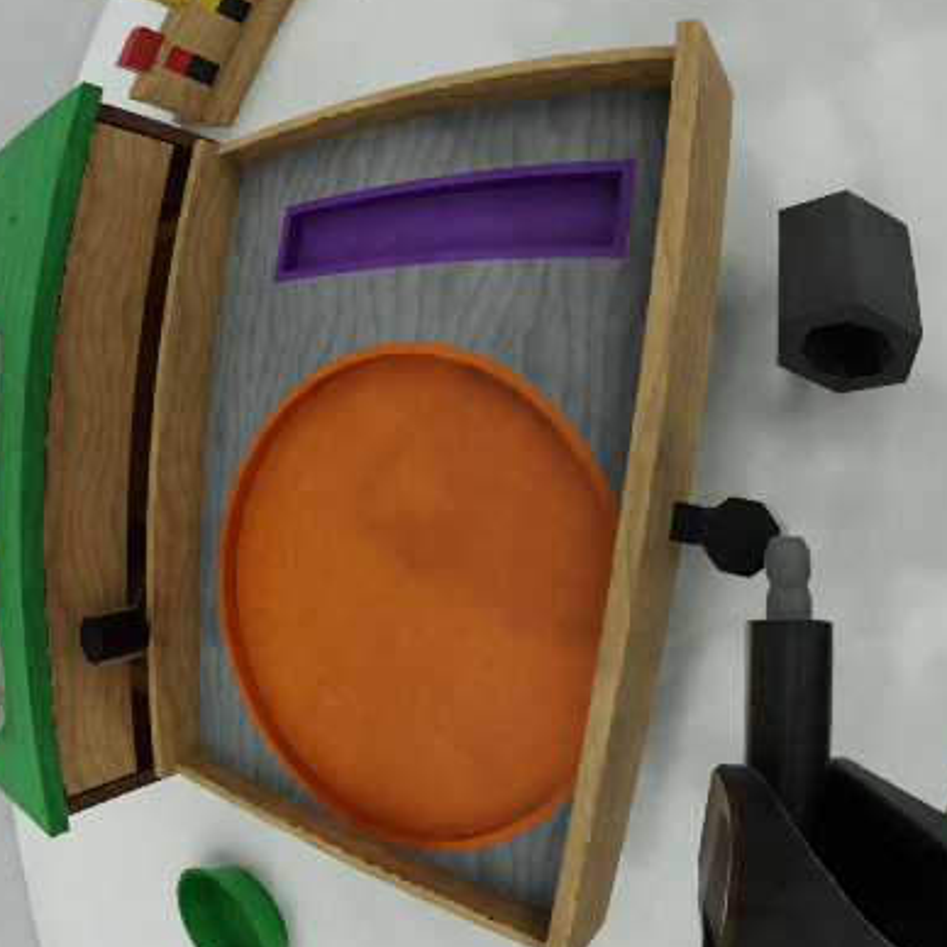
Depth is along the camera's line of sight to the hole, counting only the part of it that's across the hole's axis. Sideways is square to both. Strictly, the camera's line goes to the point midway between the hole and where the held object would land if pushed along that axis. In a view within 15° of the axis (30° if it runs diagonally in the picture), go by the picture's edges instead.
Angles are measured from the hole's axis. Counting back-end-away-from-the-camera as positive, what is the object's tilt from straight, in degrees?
13 degrees

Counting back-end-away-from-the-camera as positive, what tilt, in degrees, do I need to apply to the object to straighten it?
-13 degrees

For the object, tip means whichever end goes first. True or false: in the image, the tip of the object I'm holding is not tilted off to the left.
False

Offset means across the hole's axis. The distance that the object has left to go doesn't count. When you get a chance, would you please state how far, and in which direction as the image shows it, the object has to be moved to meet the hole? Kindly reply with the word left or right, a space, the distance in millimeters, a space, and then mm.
right 10.4 mm

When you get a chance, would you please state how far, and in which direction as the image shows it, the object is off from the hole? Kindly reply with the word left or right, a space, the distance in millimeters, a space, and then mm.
left 10.4 mm

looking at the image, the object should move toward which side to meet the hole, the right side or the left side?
the right side
